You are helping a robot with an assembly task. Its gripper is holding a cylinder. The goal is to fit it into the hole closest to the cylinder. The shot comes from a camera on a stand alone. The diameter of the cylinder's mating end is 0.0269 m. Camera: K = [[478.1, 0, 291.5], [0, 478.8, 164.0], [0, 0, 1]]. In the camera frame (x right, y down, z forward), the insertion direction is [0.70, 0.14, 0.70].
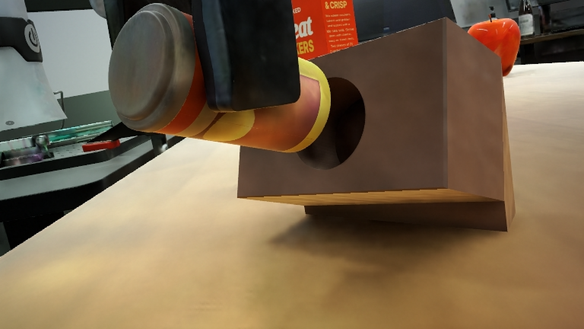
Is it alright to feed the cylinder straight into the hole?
No. Tilt the cylinder's back end 4 degrees away from the camera, pivoting on its leading end. Shift the cylinder 1.9 mm down in the image and 2.9 mm toward the camera. Then push it straight in.
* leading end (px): (294, 106)
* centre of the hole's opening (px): (326, 123)
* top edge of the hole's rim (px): (341, 77)
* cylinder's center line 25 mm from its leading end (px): (228, 89)
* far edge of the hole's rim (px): (295, 113)
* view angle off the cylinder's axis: 43 degrees

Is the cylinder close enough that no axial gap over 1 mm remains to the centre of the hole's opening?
no
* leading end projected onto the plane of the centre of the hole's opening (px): (321, 115)
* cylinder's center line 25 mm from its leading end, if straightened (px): (225, 84)
